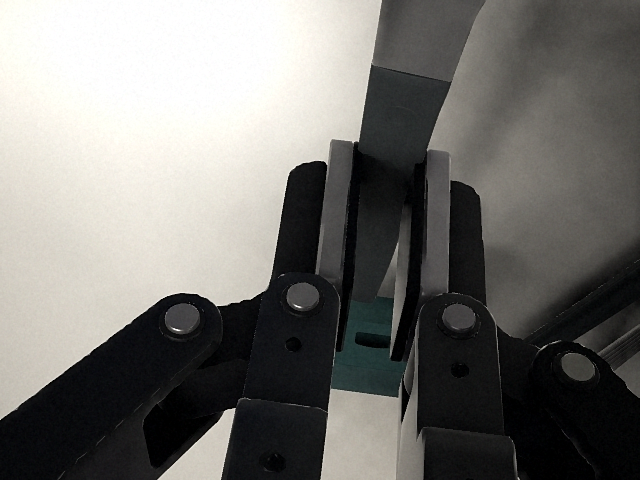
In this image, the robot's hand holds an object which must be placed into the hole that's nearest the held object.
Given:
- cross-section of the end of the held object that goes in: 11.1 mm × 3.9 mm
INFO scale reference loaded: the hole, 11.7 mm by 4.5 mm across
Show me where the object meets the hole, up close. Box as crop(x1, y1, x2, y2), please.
crop(270, 250, 420, 400)
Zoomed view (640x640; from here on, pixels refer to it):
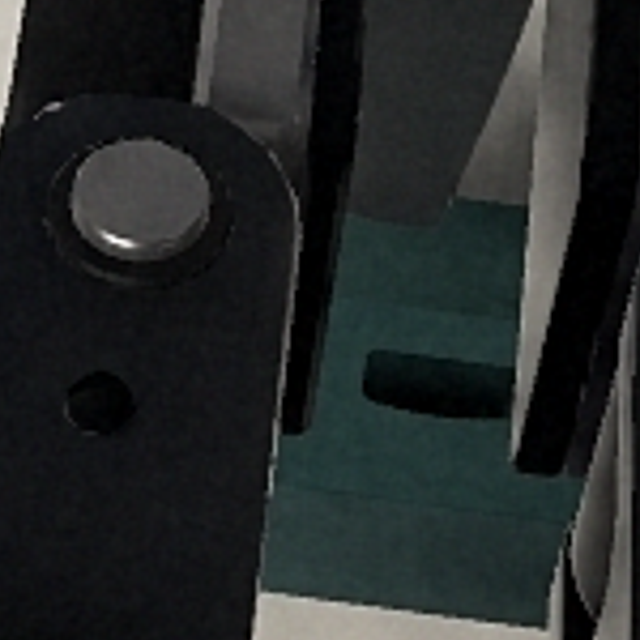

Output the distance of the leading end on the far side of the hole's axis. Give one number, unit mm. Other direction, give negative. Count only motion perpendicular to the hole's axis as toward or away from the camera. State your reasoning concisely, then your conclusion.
Leading end at [373, 201], hole at [442, 387]
Gap along the axis ≈ 20.0 mm
Pushed straight in, it lands at [353, 288]
Its miss has a component of 69.3 px further from the camera
Scale that way ≈ 12.92 px/mm
Offset = 69.3 / 12.92 = 5.4 mm
Answer: 5.4

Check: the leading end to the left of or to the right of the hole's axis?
left

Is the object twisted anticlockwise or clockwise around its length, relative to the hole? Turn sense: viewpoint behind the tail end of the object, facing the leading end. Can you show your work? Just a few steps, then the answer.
Across its leading end, its midline runs from [306, 185] to [441, 217]
Matched to the hole, that would run from [305, 192] to [442, 211]
So it's rolled about 6° clockwise
Answer: clockwise

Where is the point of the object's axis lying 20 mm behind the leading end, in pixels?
[399, 99]

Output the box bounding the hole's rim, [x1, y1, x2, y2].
[362, 349, 522, 420]

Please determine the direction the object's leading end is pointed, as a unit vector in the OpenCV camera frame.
[-0.04, 0.39, 0.92]
